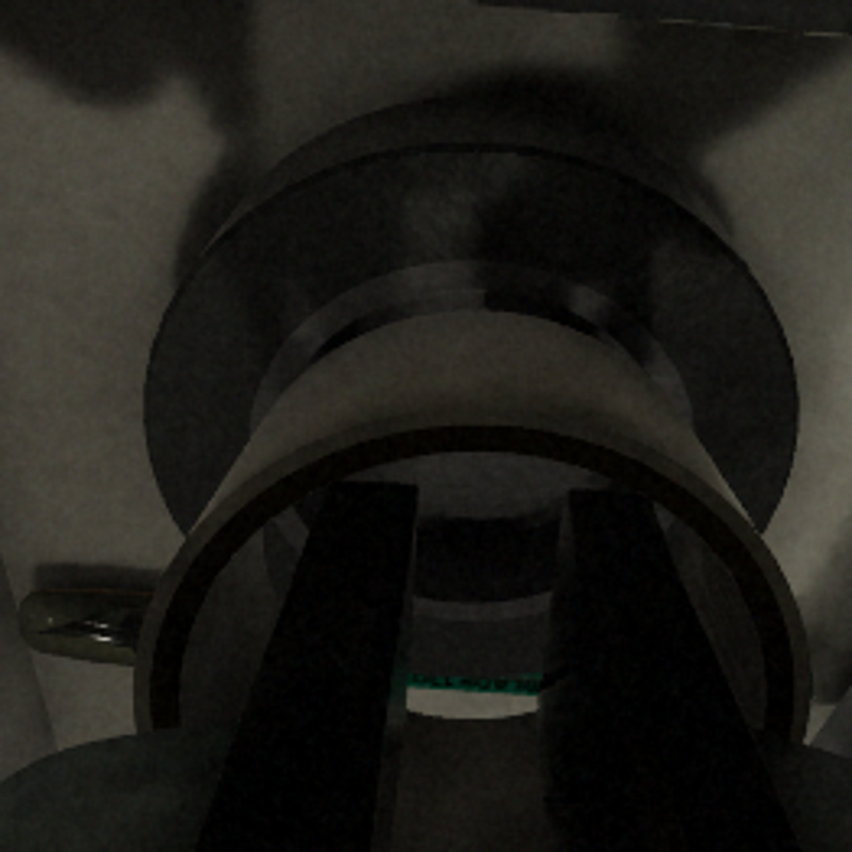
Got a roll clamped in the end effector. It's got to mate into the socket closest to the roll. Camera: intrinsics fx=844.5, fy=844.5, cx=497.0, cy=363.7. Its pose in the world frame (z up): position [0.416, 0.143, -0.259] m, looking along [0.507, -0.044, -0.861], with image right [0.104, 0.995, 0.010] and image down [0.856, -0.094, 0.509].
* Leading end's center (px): (475,545)
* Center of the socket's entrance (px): (473,464)
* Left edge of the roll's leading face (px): (230,542)
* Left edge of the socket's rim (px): (278,460)
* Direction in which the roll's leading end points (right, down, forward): [-0.03, -0.31, 0.95]
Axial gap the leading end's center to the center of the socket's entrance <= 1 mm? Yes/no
No
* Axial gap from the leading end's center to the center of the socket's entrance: 26 mm
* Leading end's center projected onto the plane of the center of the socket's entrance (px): (478,393)
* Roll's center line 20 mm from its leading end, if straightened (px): (471,738)
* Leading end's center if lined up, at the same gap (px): (469,626)
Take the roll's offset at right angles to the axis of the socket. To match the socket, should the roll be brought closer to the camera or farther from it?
Farther
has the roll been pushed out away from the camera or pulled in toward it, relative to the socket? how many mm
pulled in toward the camera, 11 mm
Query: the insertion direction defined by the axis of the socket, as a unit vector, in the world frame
[0.00, 0.00, -1.00]
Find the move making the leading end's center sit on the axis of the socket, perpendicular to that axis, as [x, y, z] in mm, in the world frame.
[10.5, -1.9, 0.0]
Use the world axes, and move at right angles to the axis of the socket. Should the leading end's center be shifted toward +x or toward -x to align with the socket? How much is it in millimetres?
+x, 10 mm
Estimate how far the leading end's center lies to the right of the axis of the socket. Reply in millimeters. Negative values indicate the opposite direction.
0
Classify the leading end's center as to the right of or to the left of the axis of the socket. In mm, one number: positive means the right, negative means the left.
0
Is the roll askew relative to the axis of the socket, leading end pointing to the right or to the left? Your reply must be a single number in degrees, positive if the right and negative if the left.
-1
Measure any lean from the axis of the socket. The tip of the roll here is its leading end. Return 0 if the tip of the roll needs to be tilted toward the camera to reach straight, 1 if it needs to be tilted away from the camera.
0
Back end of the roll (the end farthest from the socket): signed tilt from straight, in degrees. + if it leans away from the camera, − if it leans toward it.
-13°
